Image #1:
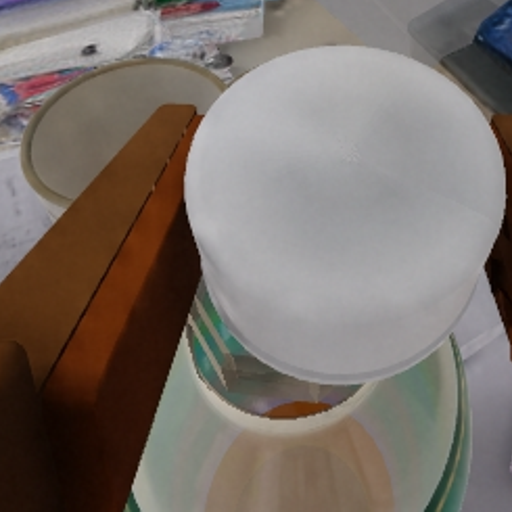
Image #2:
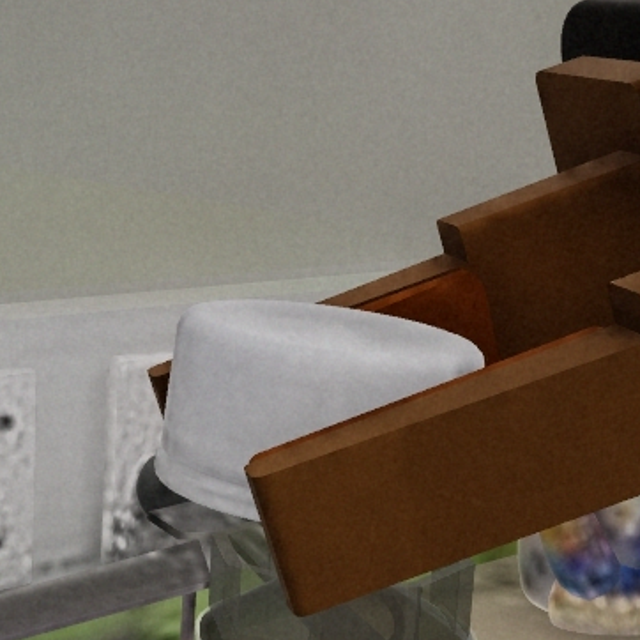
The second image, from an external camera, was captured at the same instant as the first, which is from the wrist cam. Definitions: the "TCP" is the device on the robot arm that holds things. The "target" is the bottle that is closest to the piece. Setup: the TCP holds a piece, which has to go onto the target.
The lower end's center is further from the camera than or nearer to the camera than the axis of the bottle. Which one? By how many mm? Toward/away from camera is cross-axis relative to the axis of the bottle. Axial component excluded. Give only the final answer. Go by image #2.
4.9 mm further
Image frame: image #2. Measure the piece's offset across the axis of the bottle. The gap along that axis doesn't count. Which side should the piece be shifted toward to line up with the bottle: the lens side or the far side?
the lens side
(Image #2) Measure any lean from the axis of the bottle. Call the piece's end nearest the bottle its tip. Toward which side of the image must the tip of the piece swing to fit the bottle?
Right
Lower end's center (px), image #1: x=343, y=231
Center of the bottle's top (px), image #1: x=291, y=262
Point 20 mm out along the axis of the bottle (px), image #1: x=288, y=153
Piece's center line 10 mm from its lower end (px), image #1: x=346, y=185
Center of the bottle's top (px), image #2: x=341, y=548
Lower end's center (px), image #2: x=311, y=489
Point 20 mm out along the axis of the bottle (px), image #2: x=355, y=339
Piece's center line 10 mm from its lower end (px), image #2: x=325, y=388
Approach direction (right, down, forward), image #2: [-0.06, 0.97, 0.23]
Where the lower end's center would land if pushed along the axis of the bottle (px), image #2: x=308, y=531
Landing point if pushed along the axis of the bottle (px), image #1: x=341, y=250
